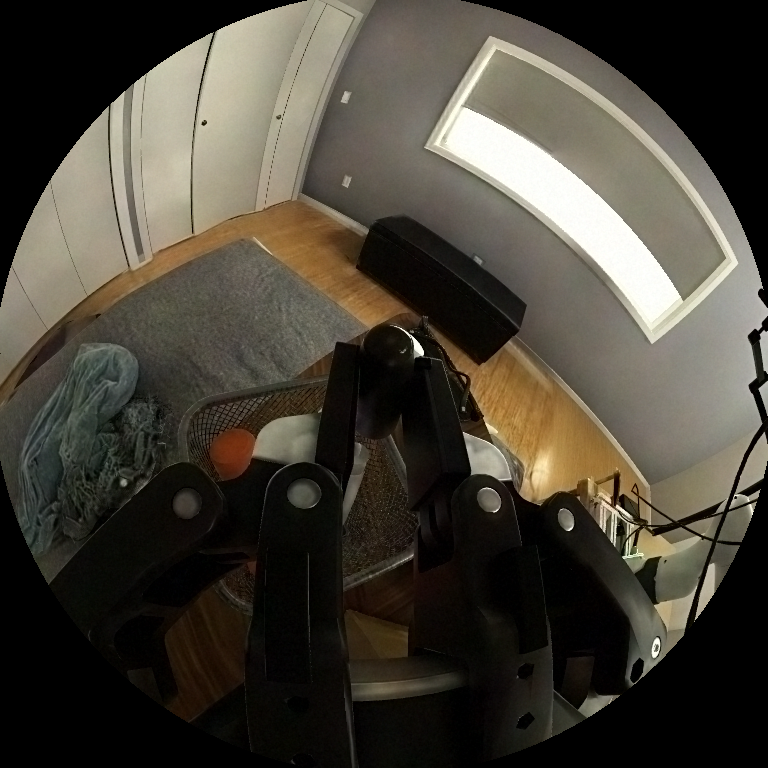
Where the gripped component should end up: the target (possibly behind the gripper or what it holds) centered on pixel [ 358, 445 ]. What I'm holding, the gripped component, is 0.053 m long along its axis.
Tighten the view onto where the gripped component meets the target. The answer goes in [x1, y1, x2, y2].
[330, 360, 430, 460]
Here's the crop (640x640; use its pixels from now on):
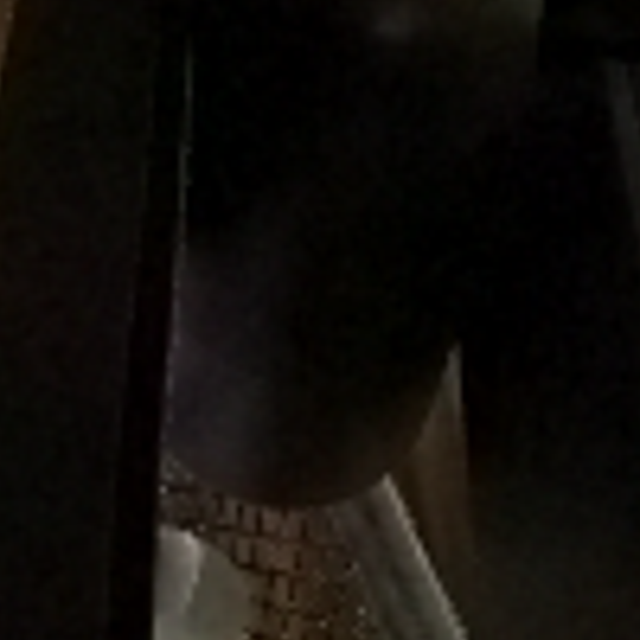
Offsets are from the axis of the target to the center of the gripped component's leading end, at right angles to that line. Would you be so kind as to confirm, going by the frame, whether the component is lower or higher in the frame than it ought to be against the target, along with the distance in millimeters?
Higher, 2 mm
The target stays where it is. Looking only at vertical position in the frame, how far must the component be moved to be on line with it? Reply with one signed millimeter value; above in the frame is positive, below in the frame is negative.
-2 mm
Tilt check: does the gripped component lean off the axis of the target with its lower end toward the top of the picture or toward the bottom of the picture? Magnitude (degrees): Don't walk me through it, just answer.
Up, 5 deg
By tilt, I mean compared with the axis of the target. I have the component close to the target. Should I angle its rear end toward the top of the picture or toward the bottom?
Top
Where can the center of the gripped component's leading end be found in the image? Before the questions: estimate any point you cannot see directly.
[287, 369]
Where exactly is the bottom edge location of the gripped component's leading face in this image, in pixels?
[284, 512]
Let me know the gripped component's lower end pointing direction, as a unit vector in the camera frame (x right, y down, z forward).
[-0.10, 0.46, 0.88]
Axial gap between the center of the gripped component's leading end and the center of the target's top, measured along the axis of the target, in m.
0.028 m
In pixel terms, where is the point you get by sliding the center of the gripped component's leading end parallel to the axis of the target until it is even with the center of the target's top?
[183, 520]
